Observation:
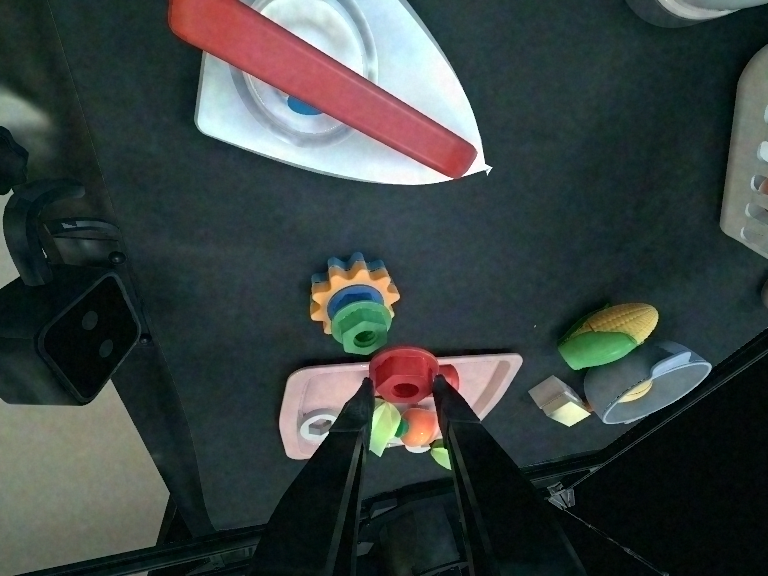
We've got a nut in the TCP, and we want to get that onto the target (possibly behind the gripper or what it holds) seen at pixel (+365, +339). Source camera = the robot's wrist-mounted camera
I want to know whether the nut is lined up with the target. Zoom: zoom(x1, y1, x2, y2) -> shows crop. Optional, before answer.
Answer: zoom(300, 270, 460, 430)
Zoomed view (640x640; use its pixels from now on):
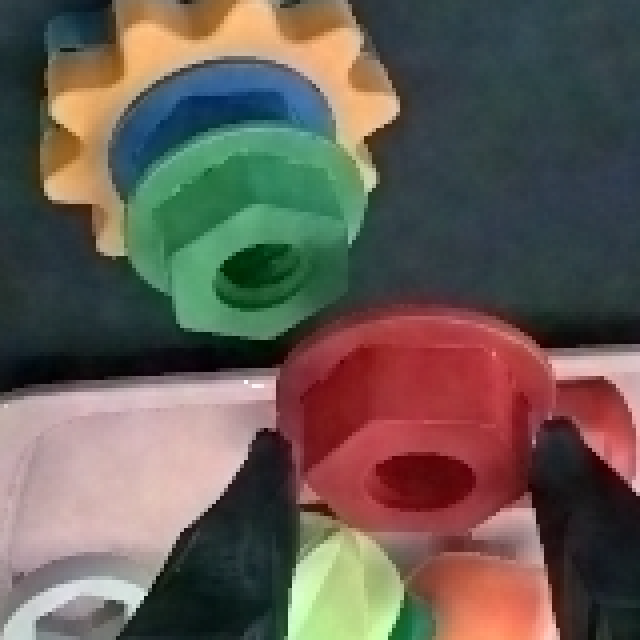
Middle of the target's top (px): (261, 278)
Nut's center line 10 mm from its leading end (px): (418, 462)
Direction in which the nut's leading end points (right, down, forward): [0.00, -0.66, 0.75]
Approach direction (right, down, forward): [-0.24, -0.61, 0.76]
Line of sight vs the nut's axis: 56 degrees
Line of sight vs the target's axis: 49 degrees
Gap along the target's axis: 20 mm
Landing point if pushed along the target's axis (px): (372, 270)
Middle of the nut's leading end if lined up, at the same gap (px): (291, 401)
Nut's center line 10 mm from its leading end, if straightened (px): (439, 458)

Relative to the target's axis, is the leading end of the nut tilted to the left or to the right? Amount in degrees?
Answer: 14 degrees right

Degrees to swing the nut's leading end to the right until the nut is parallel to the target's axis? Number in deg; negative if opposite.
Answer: -14

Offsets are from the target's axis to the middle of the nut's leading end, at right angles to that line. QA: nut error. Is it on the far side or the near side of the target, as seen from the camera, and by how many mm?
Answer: Far side, 5 mm

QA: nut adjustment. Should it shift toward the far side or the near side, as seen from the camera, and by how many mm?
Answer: Near side, 5 mm
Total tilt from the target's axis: 14 degrees
